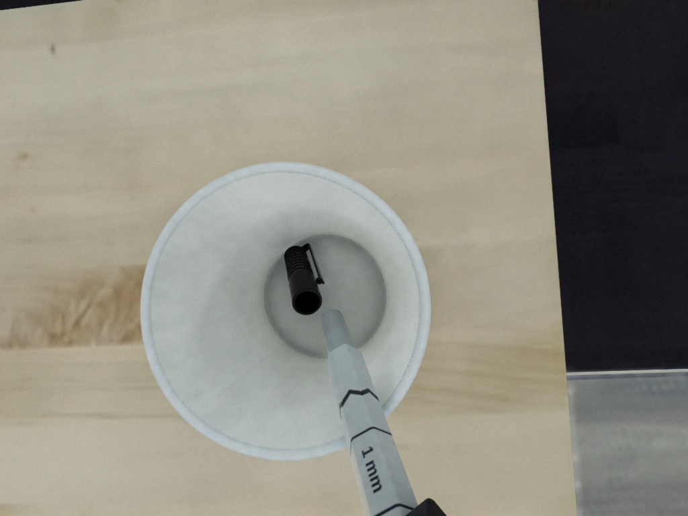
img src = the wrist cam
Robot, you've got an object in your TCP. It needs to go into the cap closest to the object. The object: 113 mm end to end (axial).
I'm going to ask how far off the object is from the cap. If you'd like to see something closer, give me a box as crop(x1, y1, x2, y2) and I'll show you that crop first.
crop(250, 250, 400, 400)
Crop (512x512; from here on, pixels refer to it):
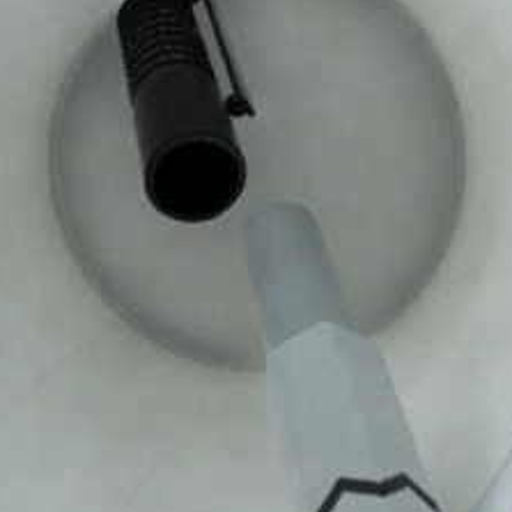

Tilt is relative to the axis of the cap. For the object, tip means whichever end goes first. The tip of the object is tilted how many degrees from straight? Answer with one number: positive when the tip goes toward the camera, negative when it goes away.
-4°

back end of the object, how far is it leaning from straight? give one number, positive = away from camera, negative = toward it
-4°

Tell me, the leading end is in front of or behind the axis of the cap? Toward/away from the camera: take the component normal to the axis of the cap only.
In front

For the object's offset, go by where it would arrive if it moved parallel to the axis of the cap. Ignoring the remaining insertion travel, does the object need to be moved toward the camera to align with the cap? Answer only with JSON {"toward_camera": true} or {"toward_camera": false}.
{"toward_camera": false}

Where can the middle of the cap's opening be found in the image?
(196, 179)

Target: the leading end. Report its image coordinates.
(280, 238)

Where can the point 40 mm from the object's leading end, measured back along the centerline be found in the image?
(349, 461)

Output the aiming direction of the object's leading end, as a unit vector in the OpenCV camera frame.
[-0.17, -0.35, 0.92]

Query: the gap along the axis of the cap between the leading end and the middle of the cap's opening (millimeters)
20.8 mm

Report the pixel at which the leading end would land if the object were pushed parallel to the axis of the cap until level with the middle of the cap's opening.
(249, 145)

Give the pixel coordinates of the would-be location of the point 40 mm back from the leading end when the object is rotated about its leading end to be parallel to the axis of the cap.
(362, 487)

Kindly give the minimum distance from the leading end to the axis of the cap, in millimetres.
7.5 mm
